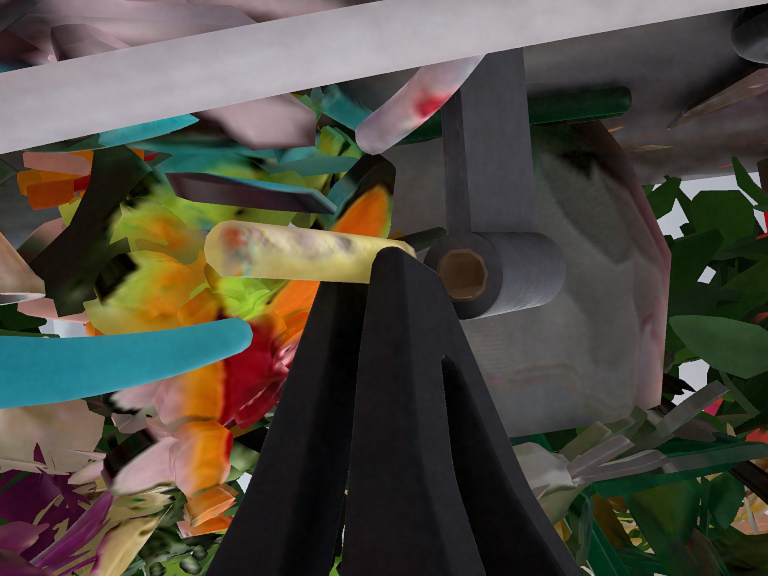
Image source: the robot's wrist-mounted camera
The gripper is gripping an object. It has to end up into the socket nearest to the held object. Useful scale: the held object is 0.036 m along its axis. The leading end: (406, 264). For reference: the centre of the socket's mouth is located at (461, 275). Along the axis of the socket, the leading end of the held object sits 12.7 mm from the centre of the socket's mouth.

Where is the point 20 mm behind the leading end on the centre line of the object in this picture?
(313, 256)
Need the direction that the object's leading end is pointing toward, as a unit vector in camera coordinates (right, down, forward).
[0.60, 0.03, 0.80]
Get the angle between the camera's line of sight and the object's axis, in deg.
36
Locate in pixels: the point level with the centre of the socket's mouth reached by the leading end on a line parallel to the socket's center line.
(444, 261)
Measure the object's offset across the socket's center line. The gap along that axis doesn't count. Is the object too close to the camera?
No.
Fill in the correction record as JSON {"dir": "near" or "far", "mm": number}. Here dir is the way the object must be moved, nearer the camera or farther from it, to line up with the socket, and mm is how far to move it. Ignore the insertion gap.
{"dir": "near", "mm": 2.6}
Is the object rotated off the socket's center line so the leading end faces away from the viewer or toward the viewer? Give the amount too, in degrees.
7° toward
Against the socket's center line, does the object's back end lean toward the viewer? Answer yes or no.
No
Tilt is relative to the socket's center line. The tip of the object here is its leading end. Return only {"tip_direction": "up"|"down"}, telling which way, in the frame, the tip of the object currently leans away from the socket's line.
{"tip_direction": "down"}
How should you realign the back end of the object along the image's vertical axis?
Tilt it down
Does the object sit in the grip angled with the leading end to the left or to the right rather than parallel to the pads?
Right
